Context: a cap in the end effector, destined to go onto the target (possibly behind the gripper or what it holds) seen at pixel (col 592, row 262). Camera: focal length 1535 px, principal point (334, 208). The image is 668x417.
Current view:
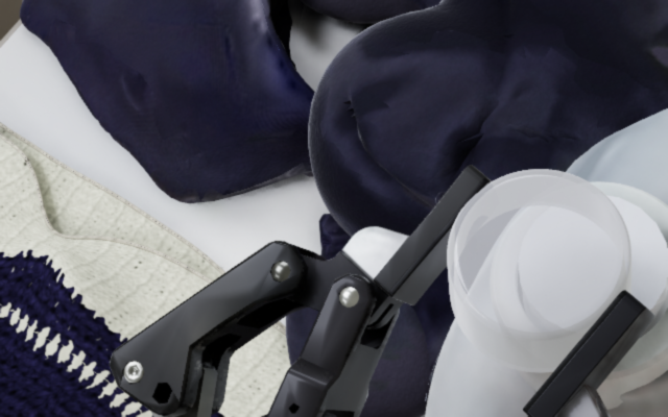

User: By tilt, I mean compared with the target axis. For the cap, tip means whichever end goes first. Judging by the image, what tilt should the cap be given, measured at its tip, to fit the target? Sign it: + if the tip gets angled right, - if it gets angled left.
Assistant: 3°
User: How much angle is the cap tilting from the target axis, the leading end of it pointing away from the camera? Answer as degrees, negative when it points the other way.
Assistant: 2
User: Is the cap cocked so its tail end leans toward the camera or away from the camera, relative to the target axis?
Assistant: Toward
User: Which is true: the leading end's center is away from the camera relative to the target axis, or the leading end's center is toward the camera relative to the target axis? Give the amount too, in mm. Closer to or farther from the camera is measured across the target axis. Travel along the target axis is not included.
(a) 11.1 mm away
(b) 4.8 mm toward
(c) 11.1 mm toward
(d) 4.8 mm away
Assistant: c
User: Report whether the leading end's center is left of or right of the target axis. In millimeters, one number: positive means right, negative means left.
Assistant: -14.6
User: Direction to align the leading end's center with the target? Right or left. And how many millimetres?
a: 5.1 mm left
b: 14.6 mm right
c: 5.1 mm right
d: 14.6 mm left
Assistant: b
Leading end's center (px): (539, 285)
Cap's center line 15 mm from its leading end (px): (538, 266)
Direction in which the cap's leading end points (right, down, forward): [0.14, 0.36, 0.92]
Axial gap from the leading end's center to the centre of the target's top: 20.6 mm
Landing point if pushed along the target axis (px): (546, 311)
